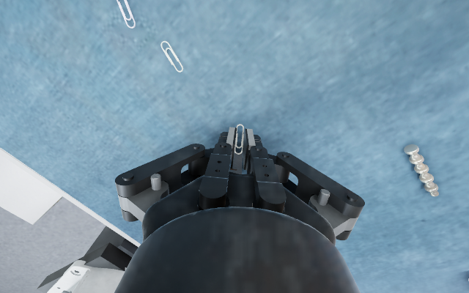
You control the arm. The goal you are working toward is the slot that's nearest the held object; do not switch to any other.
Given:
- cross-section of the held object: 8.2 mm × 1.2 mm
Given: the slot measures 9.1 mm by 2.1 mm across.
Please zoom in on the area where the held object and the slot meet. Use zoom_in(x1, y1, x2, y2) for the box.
zoom_in(180, 100, 280, 200)
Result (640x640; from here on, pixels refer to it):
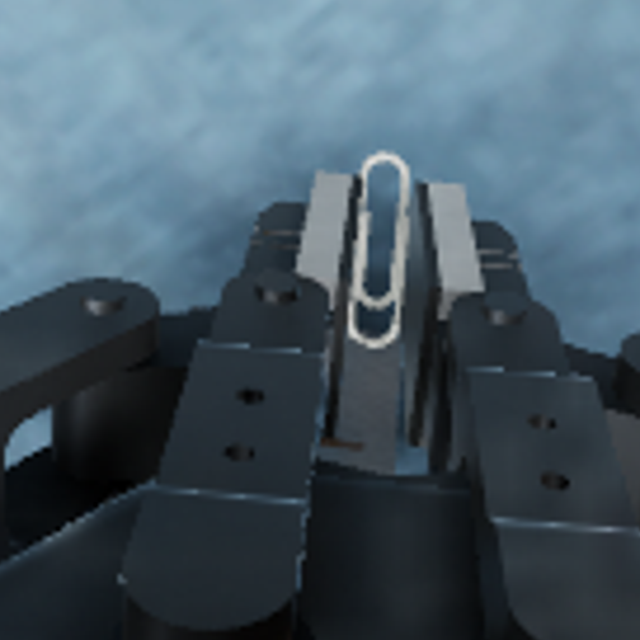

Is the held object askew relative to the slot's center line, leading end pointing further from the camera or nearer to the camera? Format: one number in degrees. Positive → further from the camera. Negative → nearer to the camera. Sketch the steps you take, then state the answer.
If it were straight, the held object would be seen about 58° from end-on
It's seen about 77° from end-on
Its rear end leans 77 - 58 = 19° further from the camera, so its leading end points nearer to the camera
Answer: -19
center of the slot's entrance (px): (335, 443)
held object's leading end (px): (371, 346)
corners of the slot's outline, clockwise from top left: (307, 434), (365, 443), (364, 451), (305, 442)
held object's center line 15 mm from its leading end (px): (381, 246)
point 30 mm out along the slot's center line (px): (363, 275)
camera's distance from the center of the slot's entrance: 20.1 cm

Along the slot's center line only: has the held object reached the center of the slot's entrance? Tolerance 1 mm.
no
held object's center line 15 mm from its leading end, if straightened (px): (386, 258)
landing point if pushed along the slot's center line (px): (353, 445)
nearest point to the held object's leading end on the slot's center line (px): (352, 344)
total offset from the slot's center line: 2.8 mm
